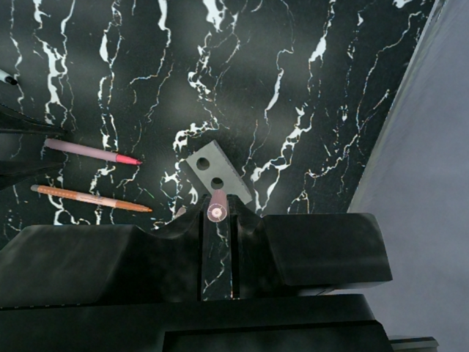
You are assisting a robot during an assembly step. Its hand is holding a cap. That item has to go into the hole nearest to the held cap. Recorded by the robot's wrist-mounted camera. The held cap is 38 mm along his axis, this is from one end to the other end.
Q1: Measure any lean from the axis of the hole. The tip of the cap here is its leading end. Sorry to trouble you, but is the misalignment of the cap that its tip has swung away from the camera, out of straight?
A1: Yes

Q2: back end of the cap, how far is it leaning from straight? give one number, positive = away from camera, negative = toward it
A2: -3.5°

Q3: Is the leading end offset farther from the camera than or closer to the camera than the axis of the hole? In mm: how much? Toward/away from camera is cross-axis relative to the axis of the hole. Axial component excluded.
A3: closer, 2.6 mm

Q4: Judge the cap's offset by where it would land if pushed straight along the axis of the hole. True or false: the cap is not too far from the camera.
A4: True
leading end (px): (218, 196)
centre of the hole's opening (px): (217, 183)
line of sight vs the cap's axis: 16.2 degrees
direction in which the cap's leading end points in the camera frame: [-0.05, -0.17, 0.98]
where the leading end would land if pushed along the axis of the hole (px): (220, 181)
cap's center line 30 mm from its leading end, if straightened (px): (217, 211)
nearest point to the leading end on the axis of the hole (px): (214, 198)
